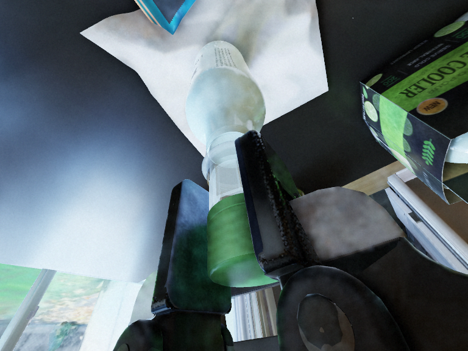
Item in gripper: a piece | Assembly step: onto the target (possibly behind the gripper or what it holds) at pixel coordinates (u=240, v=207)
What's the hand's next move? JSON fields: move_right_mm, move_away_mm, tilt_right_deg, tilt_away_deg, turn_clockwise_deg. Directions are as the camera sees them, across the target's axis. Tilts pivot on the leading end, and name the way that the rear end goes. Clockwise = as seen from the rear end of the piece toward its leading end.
{"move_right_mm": -1.6, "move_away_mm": -1.7, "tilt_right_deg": 1, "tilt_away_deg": 1, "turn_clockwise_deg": 0}

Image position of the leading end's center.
[246, 217]

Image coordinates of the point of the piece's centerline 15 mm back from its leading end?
[254, 265]

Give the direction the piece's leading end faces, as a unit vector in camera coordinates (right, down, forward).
[-0.09, -0.70, 0.71]

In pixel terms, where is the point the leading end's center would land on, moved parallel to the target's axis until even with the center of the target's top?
[245, 209]
